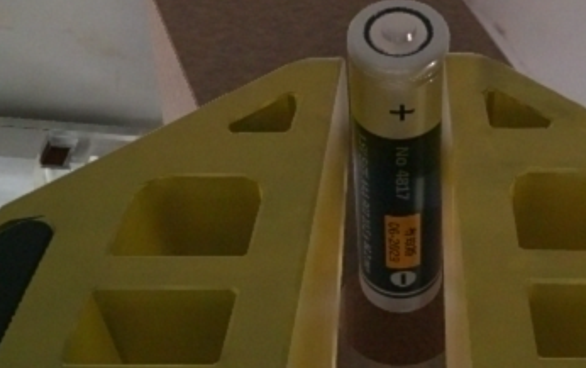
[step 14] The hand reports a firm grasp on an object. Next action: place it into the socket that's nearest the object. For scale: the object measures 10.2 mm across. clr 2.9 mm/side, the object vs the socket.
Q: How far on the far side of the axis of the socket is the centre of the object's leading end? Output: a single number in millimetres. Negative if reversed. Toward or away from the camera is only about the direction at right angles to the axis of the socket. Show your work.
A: Leading end at [400, 279], socket at [400, 309]
Gap along the axis ≈ 3.4 mm
Pushed straight in, it lands at [400, 295]
Its miss has a component of 13.3 px farther from the camera
Scale that way ≈ 6.74 px/mm
Offset = 13.3 / 6.74 = 2.0 mm
Final answer: 2.0
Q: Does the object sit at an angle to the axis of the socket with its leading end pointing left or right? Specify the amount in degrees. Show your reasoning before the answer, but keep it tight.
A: Leading end at [400, 279]
30 mm back along its center line: [399, 121]
If it were straight, that would be at [407, 106]
The difference has a component of 7.3 px left
At about 9.27 px/mm, that's 7.3 / 9.27 = 0.8 mm
Its rear end leans asin(0.8 / 30) = 2° that way, so its leading end points right
Final answer: Right, 2°
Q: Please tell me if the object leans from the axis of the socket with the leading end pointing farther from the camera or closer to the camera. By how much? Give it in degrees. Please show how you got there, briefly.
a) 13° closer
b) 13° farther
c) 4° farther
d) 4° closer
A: If it were straight, the object would be seen about 37° from end-on
It's seen about 33° from end-on
Its rear end leans 37 - 33 = 4° closer to the camera, so its leading end points farther from the camera
Final answer: c
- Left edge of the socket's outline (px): [336, 307]
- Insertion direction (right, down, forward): [-0.04, 0.79, 0.61]
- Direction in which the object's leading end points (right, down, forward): [-0.01, 0.75, 0.66]
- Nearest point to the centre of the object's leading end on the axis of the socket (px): [400, 292]
